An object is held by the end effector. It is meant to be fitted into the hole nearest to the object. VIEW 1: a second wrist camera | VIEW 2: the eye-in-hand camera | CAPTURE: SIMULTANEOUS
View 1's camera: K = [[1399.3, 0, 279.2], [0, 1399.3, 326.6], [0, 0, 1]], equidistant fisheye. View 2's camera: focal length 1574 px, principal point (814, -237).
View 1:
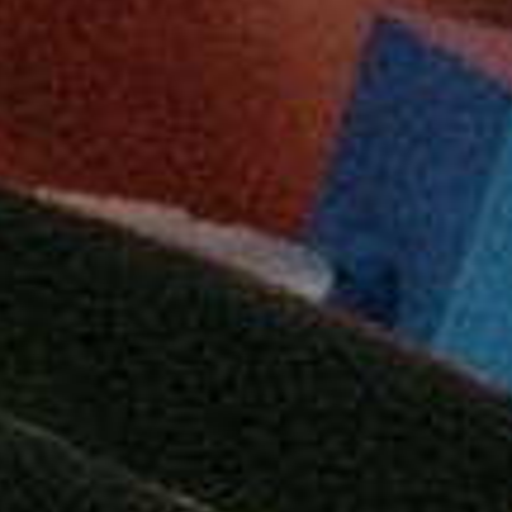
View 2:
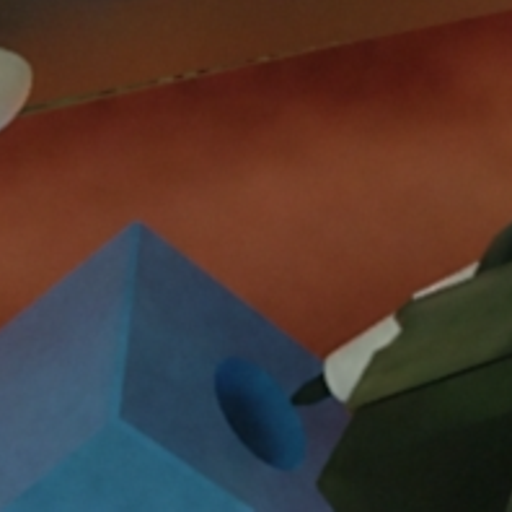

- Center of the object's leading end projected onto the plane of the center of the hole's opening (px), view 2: (274, 417)
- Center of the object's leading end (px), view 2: (293, 401)
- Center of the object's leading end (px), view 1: (349, 278)
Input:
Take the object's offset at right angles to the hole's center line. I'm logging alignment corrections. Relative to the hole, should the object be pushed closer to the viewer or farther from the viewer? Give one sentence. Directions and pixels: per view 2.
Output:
It should be pushed closer to the viewer.
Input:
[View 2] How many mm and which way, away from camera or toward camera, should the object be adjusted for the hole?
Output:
1.6 mm toward the camera.
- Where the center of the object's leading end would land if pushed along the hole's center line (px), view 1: (367, 279)
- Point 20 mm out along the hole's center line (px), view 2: (430, 274)
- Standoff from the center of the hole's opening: 2.2 mm
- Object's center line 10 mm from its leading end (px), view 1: (280, 271)
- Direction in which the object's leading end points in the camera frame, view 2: [-0.88, 0.46, 0.07]
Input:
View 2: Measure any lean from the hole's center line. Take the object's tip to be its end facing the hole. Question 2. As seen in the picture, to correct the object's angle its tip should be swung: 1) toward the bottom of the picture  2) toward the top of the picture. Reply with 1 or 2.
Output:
1
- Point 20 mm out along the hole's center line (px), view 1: (195, 290)
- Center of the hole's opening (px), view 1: (366, 297)
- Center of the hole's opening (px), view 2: (260, 412)
